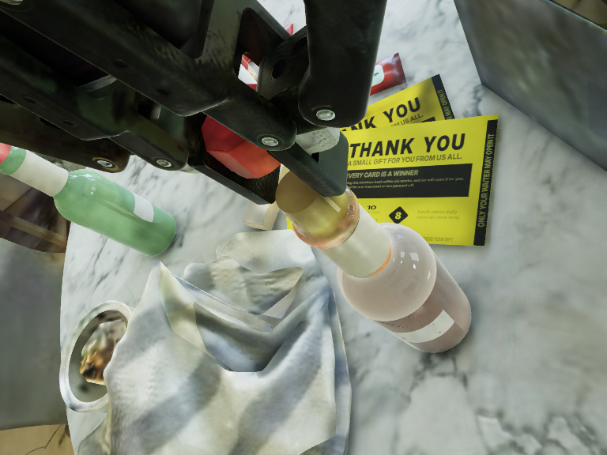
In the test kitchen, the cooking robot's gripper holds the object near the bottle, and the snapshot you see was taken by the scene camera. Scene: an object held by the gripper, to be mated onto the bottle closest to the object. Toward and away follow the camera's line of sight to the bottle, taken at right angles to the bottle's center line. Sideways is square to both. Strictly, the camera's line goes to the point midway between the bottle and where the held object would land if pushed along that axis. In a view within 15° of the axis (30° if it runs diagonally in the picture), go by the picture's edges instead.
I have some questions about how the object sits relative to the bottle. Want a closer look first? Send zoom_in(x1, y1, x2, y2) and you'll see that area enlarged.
zoom_in(200, 110, 350, 260)
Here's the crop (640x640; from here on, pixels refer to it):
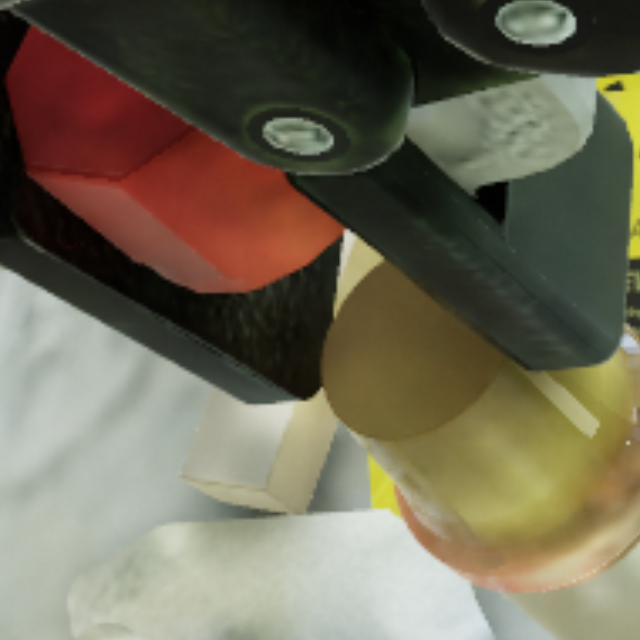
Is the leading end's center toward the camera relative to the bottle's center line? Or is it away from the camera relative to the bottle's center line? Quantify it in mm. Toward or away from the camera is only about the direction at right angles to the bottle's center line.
away, 4.0 mm
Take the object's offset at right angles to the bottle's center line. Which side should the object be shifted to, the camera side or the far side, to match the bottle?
The camera side, 4.0 mm.
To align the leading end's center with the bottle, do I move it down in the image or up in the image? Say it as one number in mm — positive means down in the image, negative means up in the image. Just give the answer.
2.4
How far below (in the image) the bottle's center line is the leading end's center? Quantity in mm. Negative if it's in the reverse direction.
-2.4
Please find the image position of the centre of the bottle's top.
x=416, y=336
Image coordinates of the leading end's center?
x=266, y=149
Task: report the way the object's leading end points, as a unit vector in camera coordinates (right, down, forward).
[0.49, 0.39, 0.78]
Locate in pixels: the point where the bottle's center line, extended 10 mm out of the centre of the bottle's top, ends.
x=349, y=273
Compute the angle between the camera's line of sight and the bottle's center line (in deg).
43°
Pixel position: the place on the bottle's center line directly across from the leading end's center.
x=270, y=199
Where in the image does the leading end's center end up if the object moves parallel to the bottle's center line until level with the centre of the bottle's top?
x=410, y=289
